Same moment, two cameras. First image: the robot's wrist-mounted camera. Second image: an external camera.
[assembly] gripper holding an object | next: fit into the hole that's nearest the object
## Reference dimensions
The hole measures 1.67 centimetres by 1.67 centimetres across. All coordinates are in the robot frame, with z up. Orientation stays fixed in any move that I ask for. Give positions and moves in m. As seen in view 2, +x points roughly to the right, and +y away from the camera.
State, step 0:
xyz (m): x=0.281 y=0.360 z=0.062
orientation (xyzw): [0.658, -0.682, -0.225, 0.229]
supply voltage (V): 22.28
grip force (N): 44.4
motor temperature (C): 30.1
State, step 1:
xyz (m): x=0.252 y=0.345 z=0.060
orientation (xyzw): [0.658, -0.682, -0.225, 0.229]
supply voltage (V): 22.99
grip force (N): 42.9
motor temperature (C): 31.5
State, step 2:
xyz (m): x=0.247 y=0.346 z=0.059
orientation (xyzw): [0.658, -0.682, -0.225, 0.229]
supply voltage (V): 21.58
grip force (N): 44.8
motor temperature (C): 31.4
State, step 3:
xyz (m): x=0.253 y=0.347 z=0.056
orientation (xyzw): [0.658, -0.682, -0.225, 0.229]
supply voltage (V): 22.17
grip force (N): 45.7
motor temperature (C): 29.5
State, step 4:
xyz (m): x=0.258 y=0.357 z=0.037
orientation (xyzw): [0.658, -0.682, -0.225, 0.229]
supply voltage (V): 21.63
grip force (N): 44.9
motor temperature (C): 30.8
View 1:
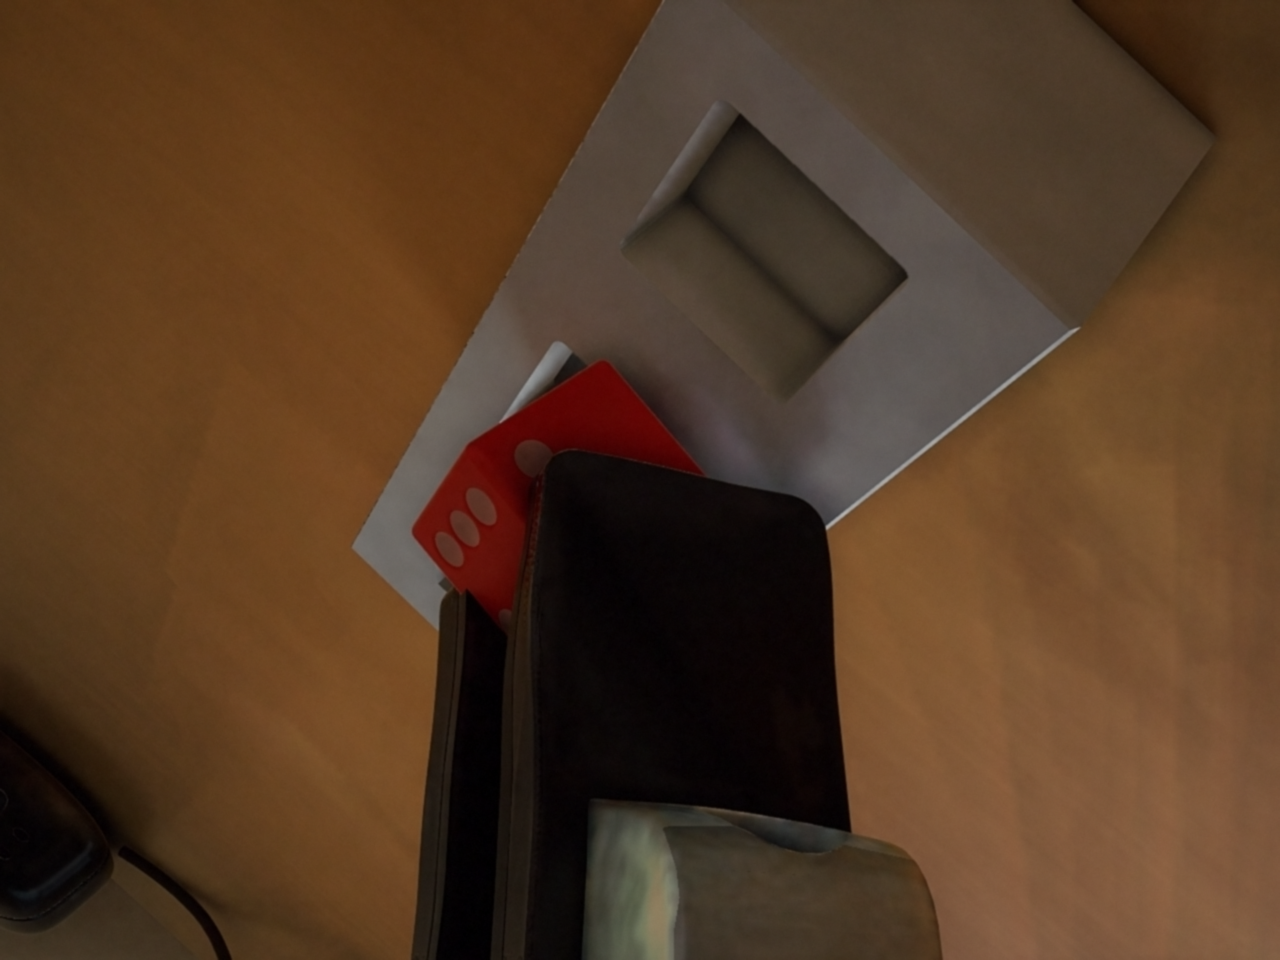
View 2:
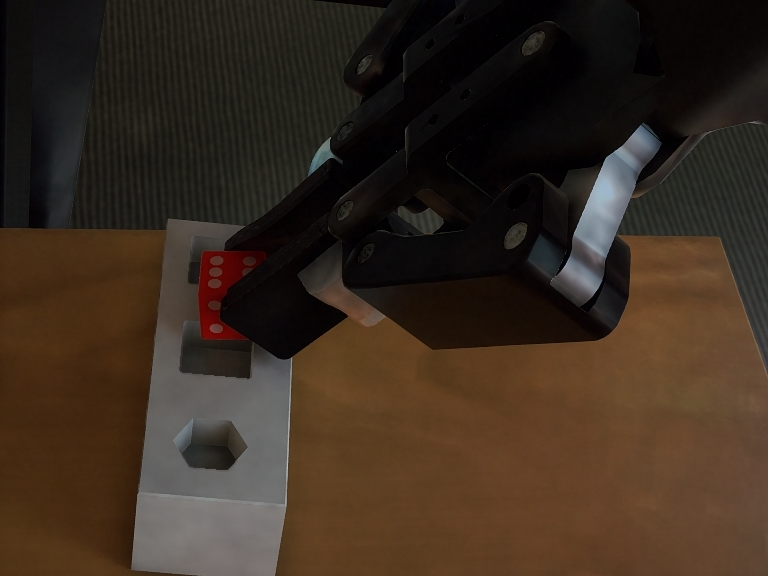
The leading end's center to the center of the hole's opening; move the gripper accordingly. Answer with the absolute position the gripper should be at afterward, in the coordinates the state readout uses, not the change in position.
x=0.254 y=0.350 z=0.033
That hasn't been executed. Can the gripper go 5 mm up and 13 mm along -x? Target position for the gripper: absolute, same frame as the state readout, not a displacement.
x=0.245 y=0.357 z=0.042
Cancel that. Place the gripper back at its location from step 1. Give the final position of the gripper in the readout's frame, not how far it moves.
x=0.252 y=0.345 z=0.060
